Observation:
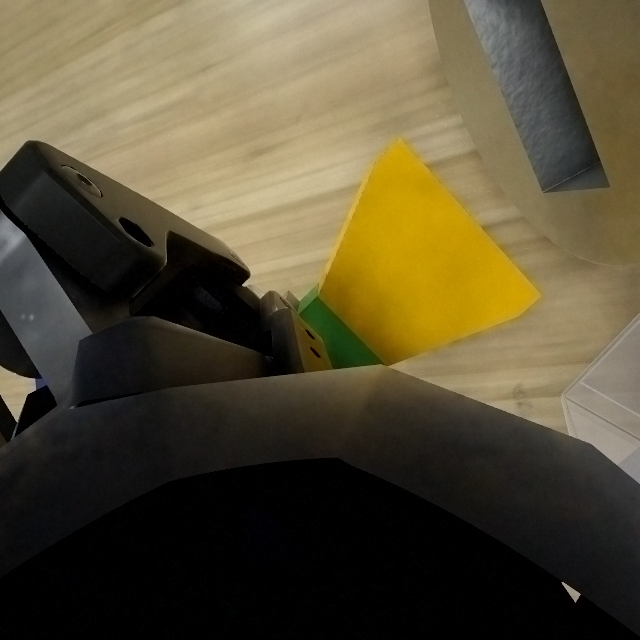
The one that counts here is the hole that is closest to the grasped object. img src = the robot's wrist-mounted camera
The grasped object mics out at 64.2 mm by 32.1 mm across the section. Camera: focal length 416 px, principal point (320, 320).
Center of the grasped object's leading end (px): (457, 220)
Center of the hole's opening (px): (525, 73)
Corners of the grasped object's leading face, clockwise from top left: (399, 136), (543, 295), (499, 282), (383, 155)
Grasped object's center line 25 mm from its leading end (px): (401, 273)
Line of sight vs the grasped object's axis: 77.2 deg
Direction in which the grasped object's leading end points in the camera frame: [0.71, -0.69, -0.16]
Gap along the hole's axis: 24.6 mm
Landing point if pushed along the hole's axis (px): (527, 181)
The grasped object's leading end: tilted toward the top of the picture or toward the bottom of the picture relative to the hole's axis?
Up
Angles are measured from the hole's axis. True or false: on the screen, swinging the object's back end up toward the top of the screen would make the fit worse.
False
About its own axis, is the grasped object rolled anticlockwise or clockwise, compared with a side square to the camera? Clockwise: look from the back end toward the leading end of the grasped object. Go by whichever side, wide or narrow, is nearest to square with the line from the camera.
Clockwise
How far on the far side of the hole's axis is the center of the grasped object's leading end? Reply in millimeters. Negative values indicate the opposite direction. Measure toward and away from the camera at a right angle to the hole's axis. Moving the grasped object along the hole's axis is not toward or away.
24.8
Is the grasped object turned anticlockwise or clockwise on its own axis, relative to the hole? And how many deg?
0.7 deg anticlockwise
